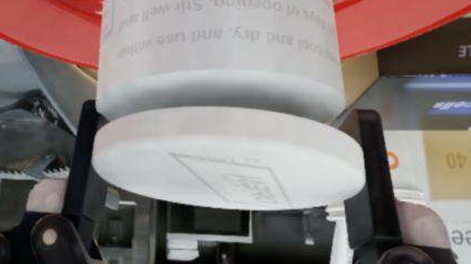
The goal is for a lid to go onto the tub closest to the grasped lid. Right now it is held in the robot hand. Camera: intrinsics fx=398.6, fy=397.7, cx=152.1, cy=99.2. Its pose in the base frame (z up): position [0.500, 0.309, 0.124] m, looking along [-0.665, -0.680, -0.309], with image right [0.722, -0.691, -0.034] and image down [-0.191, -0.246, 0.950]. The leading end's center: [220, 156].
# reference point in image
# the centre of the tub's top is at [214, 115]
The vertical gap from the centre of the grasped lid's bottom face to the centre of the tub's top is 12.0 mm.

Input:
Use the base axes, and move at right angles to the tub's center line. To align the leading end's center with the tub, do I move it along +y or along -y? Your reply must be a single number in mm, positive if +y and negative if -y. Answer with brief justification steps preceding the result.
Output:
Move right ≈ -1.6 mm, along [0.82, -0.57, 0.00]
Move to the far side ≈ -6.0 mm, along [-0.57, -0.82, 0.00]
y: -1.6 × -0.57 + -6.0 × -0.82 = 5.8 mm
Final answer: 5.8
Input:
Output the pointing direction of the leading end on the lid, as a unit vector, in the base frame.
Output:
[-0.02, -0.14, -0.99]
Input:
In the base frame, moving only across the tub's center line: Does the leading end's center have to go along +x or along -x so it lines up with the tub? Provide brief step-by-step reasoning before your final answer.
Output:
Move right ≈ -1.6 mm, along [0.82, -0.57, 0.00]
Move to the far side ≈ -6.0 mm, along [-0.57, -0.82, 0.00]
x: -1.6 × 0.82 + -6.0 × -0.57 = 2.1 mm
Final answer: +x
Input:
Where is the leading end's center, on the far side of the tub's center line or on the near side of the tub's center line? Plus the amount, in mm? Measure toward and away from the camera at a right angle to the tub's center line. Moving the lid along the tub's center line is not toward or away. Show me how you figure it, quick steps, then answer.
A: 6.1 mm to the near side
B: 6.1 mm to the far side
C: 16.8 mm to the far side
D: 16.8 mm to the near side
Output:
Leading end at [220, 156], tub at [214, 115]
Gap along the axis ≈ 12.0 mm
Pushed straight on, it lands at [220, 120]
Its miss has a component of 5.1 px to the far side
Scale that way ≈ 0.84 px/mm
Offset = 5.1 / 0.84 = 6.1 mm
Final answer: B
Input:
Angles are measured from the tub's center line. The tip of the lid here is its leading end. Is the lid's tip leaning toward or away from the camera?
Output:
It's leaning away from the camera.
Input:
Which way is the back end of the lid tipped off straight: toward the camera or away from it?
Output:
The back end is tipped toward the camera.
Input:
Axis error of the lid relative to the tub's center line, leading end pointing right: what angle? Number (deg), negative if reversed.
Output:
3
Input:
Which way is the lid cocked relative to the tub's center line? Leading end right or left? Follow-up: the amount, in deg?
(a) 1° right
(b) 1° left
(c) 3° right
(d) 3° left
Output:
c
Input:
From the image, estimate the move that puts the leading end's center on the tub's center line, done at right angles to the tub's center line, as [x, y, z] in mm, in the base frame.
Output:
[2.1, 5.9, 0.0]
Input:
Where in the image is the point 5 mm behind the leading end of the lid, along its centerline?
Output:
[220, 172]
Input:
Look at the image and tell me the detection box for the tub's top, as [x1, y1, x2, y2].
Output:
[95, 70, 346, 140]
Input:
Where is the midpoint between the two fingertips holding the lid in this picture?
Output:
[223, 88]
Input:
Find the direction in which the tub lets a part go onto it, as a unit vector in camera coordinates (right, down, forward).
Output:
[0.03, -0.95, 0.31]
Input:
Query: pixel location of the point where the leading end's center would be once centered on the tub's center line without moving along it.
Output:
[215, 153]
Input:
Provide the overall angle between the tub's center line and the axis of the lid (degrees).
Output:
8°
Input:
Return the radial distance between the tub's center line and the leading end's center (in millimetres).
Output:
6.2 mm
